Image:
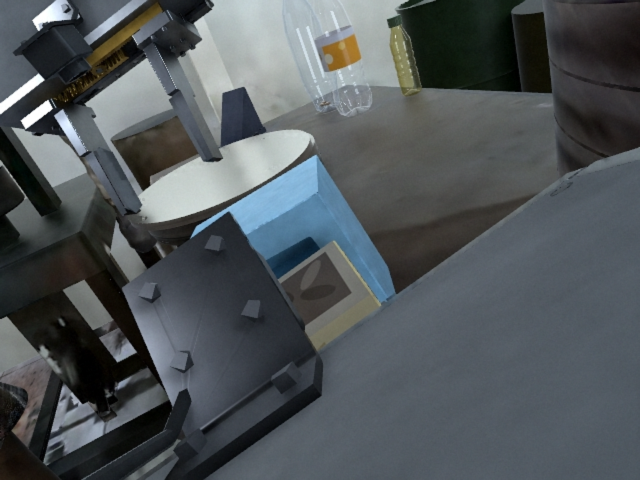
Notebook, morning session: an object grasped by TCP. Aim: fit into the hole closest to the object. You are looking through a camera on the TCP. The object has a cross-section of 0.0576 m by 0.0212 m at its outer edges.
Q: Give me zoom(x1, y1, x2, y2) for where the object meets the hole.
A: zoom(150, 150, 440, 440)
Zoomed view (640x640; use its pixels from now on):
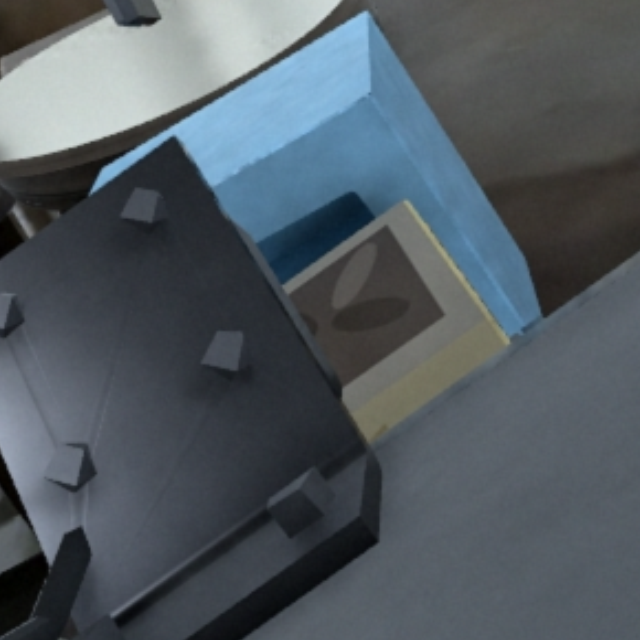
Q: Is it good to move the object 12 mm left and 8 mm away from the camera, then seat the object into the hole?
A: Not yet. Tilt the object's tail end 13° left and 6° away from the camera, pivoting on its leading end. Then make that move, and push it straight in.
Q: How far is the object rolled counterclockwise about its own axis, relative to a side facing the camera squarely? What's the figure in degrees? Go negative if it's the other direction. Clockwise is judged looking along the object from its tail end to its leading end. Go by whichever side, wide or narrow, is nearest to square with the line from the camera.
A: +13
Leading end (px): x=326, y=300
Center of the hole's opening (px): x=277, y=280
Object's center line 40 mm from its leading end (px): x=371, y=399
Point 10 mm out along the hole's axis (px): x=275, y=303
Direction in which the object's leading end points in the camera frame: [-0.26, -0.40, 0.88]
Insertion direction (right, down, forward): [-0.02, -0.48, 0.88]
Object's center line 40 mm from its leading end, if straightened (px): x=323, y=415
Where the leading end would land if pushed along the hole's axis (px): x=328, y=257
